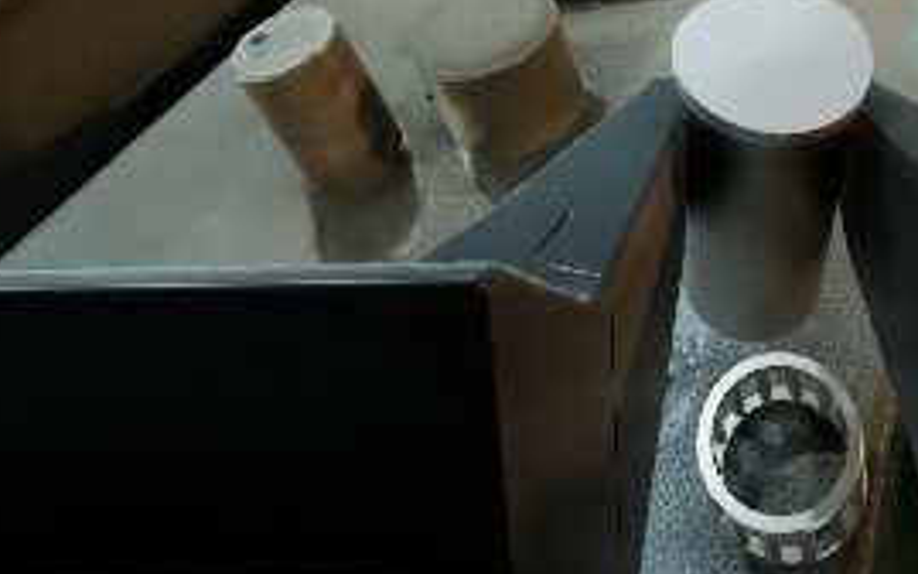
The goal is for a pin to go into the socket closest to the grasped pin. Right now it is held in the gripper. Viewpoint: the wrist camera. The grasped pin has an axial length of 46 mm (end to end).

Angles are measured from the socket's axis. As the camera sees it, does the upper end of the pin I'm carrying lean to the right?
Yes
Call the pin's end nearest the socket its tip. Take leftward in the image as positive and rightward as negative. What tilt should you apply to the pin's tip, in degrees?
-9°
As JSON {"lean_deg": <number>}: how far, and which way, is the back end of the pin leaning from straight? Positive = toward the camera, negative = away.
{"lean_deg": 4}
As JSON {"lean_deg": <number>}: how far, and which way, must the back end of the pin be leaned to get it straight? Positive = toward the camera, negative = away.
{"lean_deg": -4}
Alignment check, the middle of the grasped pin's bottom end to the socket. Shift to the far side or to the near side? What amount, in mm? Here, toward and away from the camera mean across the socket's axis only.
12.0 mm to the near side
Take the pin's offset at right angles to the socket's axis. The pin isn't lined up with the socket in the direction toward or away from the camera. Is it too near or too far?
Too far
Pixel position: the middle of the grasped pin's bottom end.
(751, 273)
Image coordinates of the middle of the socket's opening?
(778, 435)
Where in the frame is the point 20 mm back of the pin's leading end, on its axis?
(759, 190)
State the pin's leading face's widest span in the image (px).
140
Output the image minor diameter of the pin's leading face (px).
130
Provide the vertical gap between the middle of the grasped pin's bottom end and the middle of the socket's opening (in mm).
22.6
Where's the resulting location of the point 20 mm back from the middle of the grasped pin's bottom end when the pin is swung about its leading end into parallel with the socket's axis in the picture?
(732, 187)
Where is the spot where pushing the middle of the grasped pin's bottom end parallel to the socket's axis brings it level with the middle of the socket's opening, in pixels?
(768, 352)
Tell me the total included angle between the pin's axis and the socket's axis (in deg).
10
